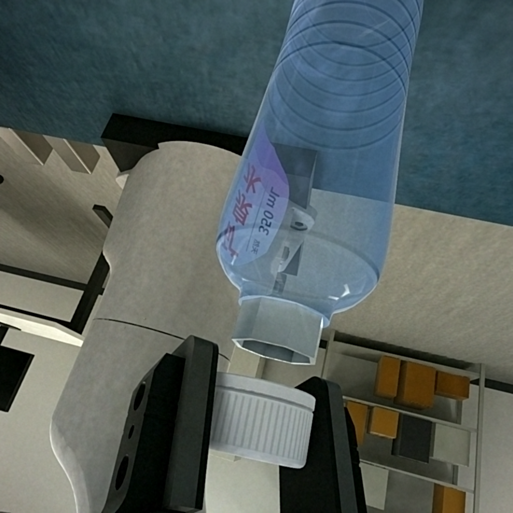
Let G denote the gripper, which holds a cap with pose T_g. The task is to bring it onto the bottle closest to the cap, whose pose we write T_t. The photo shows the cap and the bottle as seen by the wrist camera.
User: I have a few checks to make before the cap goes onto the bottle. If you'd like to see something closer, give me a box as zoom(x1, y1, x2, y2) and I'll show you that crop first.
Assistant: zoom(160, 280, 390, 510)
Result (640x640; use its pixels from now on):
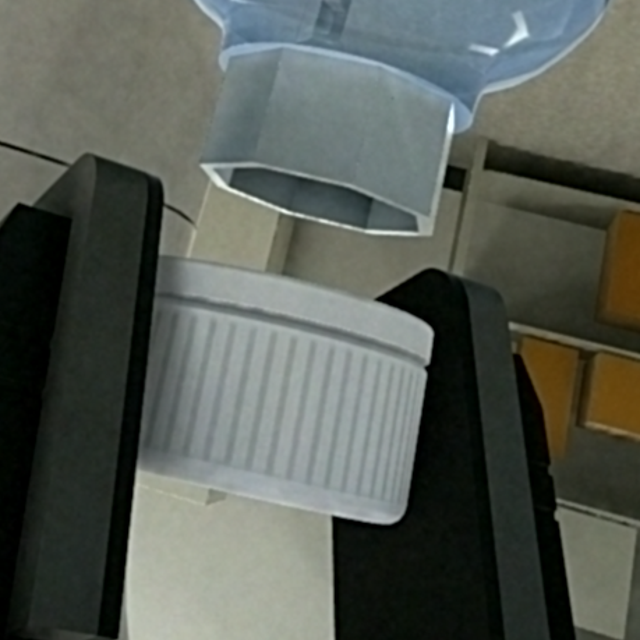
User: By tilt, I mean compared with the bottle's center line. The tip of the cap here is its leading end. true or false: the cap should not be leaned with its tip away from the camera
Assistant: true
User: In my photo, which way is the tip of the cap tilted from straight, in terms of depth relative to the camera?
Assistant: Away from the camera
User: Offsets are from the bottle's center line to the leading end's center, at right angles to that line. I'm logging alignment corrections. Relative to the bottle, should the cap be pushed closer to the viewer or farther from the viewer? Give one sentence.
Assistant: It should be pushed farther from the viewer.
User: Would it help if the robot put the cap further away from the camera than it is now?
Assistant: Yes
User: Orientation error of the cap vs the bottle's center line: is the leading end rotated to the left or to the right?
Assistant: left
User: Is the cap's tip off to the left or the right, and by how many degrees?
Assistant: The left, 3°
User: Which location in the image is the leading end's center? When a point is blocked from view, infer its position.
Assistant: [264, 296]
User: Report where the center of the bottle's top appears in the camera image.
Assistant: [317, 200]
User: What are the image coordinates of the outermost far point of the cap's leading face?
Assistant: [261, 315]
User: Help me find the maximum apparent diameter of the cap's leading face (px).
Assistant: 341
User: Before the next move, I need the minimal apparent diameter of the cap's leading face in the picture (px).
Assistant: 44
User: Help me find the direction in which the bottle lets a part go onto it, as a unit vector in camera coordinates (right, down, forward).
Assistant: [0.25, -0.89, 0.38]
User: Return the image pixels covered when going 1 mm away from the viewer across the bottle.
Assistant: 1.6
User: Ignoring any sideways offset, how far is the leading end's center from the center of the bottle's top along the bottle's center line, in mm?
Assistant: 12.6 mm
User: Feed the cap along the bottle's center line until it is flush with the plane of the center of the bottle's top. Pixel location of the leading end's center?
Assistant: [295, 170]
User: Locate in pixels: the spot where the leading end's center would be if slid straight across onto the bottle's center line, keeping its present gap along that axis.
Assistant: [289, 315]
